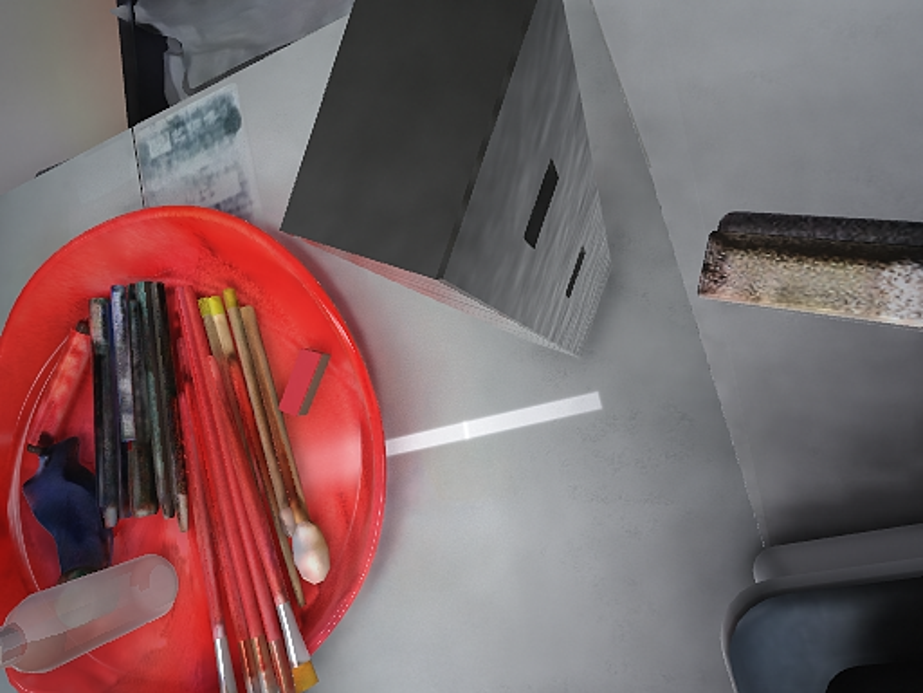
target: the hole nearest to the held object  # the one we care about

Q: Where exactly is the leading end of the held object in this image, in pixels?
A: (705, 258)
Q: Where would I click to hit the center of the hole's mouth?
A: (541, 206)
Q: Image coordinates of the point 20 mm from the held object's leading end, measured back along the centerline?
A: (855, 273)
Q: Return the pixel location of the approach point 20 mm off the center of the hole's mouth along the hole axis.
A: (656, 234)
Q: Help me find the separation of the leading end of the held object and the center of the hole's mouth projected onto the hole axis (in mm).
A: 28.6 mm
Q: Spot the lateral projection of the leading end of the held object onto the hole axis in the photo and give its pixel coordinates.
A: (710, 247)
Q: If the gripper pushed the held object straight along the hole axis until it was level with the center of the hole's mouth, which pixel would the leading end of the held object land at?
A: (540, 217)
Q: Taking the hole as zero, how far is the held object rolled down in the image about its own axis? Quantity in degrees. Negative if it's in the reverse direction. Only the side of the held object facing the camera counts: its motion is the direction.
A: 2
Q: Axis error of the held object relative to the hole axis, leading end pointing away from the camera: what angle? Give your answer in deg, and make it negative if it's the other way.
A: 7
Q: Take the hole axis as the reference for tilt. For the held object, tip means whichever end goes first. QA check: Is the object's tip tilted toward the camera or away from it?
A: The tip is tilted 7° away from the camera.
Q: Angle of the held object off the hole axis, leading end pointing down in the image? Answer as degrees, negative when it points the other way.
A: 9
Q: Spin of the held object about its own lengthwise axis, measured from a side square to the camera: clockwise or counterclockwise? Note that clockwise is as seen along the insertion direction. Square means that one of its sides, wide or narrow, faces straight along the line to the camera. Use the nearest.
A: clockwise
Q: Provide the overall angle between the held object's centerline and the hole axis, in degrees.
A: 11°
